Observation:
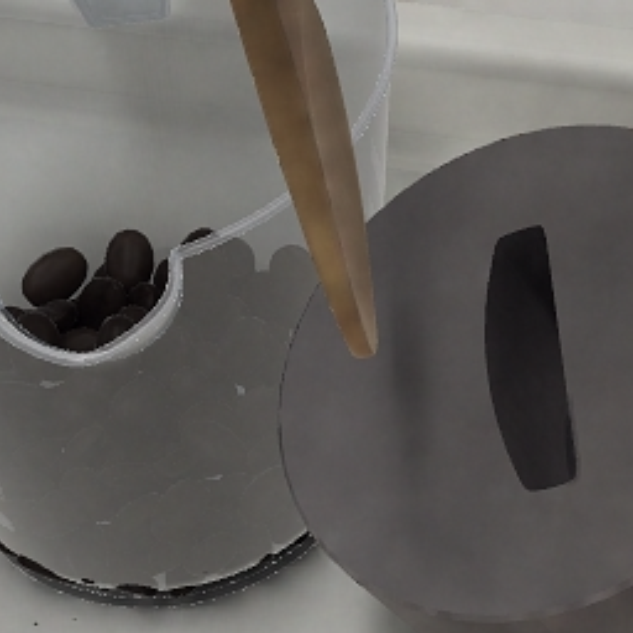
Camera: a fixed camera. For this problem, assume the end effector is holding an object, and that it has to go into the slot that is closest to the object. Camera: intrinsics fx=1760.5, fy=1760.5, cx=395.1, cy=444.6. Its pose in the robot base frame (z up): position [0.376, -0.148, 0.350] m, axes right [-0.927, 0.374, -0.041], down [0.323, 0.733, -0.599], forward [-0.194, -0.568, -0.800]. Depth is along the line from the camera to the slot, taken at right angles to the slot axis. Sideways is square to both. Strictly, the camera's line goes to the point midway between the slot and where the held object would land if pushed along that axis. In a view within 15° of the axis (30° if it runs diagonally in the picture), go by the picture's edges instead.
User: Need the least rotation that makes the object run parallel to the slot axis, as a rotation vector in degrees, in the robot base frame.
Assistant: [10, 12, -4]

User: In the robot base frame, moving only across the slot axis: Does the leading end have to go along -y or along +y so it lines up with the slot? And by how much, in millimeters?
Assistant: 0.0 mm

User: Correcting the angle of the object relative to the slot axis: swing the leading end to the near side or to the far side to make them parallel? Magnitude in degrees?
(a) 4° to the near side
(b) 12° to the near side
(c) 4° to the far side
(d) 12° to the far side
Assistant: b

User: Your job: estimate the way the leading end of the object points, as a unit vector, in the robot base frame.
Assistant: [-0.19, -0.18, -0.97]

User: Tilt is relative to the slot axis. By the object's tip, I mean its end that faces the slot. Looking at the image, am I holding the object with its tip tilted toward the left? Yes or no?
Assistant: Yes

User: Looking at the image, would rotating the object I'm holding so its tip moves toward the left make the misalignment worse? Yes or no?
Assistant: Yes

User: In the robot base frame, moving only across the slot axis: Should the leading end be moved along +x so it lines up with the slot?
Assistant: No
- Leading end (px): [360, 279]
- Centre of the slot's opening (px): [523, 356]
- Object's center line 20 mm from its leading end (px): [325, 178]
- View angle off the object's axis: 30°

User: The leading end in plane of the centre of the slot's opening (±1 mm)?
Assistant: No
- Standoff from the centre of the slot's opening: 27.5 mm
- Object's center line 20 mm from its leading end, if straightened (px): [270, 174]
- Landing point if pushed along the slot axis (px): [461, 396]
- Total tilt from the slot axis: 16°
